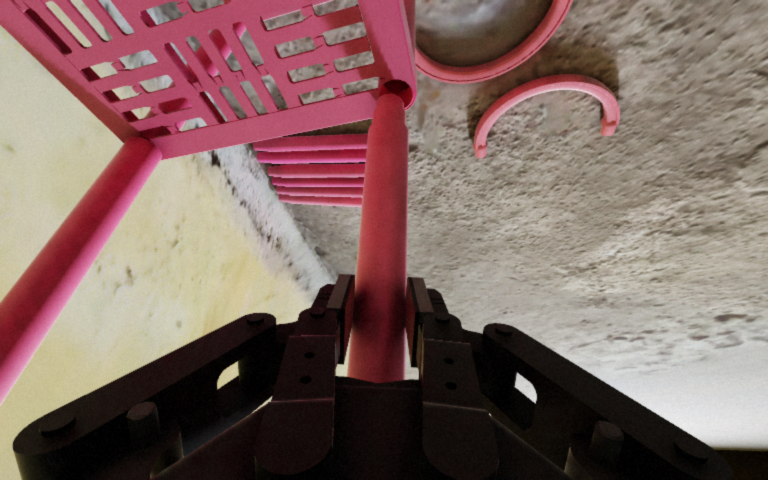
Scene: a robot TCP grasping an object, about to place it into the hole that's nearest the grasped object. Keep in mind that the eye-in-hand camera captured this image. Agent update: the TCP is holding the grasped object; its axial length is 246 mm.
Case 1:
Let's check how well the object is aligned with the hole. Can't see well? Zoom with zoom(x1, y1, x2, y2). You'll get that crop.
zoom(320, 60, 450, 190)
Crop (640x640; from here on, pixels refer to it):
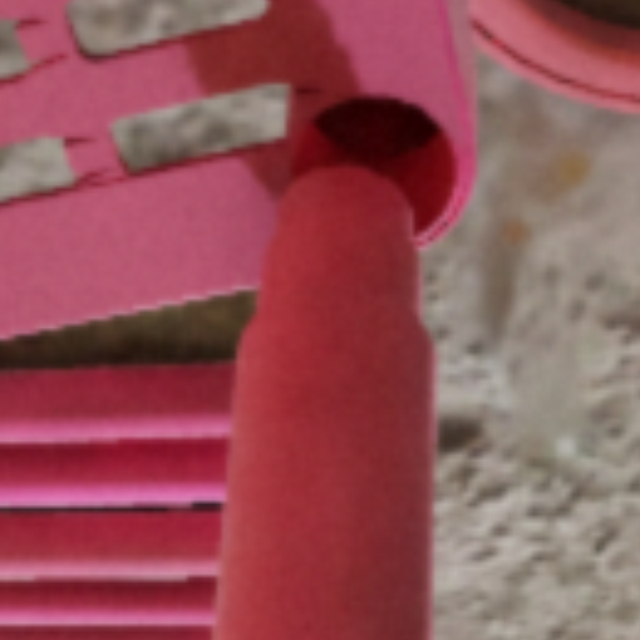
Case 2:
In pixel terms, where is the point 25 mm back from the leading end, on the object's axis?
[337, 364]
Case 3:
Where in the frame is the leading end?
[344, 223]
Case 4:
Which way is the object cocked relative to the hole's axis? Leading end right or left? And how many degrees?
1 degree left
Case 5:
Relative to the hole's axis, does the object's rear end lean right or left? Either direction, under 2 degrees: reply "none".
none
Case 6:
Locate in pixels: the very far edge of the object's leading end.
[340, 276]
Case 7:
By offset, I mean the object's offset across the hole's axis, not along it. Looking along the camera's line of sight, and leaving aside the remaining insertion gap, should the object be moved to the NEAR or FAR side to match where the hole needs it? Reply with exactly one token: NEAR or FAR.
NEAR
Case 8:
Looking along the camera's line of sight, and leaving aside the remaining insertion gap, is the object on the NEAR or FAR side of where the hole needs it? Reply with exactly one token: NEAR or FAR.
FAR
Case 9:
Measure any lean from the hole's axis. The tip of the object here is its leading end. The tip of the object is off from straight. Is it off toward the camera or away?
toward
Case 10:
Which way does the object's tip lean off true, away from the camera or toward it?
Toward
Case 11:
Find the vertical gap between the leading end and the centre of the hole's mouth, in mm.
3.8
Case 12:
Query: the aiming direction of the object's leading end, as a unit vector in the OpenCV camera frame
[0.04, -0.88, 0.47]
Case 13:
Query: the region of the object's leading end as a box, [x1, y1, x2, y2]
[275, 165, 412, 276]
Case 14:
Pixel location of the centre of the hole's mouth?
[374, 173]
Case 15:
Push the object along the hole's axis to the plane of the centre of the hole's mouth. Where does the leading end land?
[345, 206]
